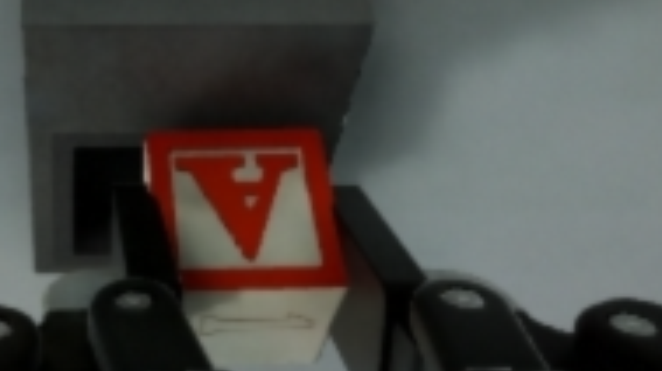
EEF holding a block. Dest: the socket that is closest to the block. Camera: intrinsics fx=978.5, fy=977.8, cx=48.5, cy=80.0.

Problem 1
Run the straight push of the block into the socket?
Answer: No. Swing the block's rear end 4.6° toward the camera, pivoting on its leading end. Move the block 11.7 mm left and 9.6 mm away from the camera. Then guide it straight in.
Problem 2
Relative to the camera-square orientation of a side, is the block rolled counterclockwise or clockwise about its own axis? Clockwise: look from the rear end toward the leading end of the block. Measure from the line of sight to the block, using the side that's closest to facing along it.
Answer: clockwise
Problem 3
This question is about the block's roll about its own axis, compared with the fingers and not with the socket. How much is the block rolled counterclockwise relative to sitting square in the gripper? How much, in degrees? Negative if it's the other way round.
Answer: 2.2
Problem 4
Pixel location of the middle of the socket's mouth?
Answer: (164, 204)
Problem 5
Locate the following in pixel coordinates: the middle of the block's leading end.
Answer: (224, 175)
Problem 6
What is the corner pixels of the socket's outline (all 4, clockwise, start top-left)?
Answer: (73, 146), (270, 146), (244, 254), (72, 255)
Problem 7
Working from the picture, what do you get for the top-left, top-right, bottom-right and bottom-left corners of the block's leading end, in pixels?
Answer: (145, 130), (320, 125), (294, 215), (140, 218)
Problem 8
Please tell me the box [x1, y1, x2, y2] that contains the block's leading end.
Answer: [140, 125, 320, 218]
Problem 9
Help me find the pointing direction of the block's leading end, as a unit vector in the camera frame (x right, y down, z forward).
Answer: [0.00, -0.79, 0.62]
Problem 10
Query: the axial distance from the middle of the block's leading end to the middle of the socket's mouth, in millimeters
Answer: 1.6 mm
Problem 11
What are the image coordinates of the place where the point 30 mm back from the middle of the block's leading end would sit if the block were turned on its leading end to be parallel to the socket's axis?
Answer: (245, 322)
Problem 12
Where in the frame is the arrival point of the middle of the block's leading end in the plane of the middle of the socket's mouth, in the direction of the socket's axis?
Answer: (223, 168)
